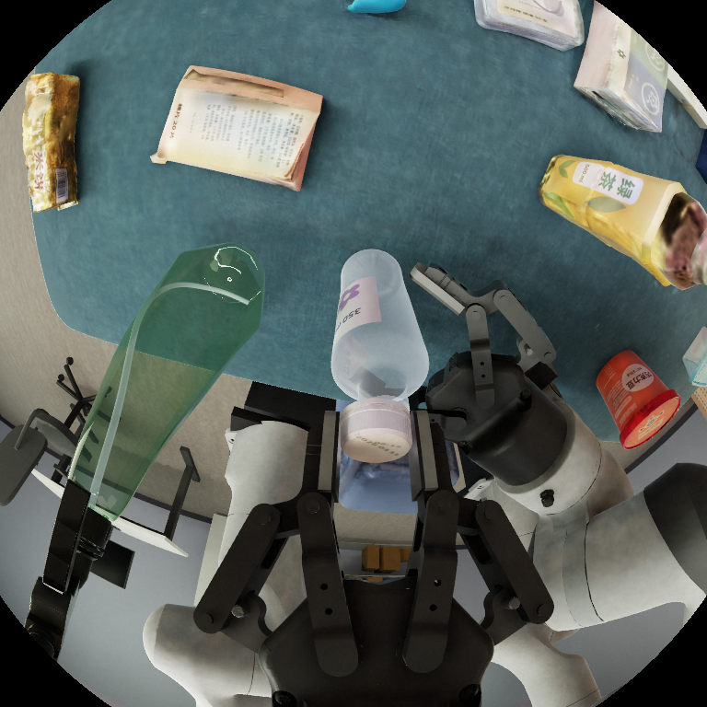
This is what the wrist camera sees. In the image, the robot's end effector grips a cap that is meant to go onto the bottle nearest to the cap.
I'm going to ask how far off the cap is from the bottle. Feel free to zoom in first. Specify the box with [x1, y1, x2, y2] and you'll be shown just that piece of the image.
[320, 360, 430, 470]
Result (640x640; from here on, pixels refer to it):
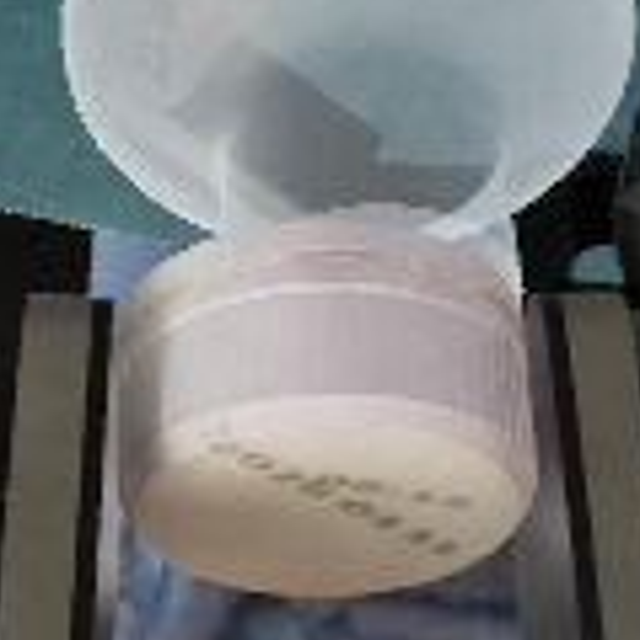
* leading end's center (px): (320, 335)
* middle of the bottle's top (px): (372, 304)
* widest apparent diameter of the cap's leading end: 404 px
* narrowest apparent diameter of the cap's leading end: 214 px
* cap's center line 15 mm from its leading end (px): (324, 497)
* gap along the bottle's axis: 3 mm
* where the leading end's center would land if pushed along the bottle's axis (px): (319, 304)
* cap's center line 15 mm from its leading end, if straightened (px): (324, 488)
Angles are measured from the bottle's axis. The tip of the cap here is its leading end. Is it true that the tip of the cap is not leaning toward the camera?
No
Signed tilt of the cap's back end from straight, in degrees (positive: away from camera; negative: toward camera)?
+5°
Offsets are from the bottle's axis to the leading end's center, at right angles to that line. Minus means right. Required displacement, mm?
-4 mm
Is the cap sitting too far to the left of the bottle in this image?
Yes
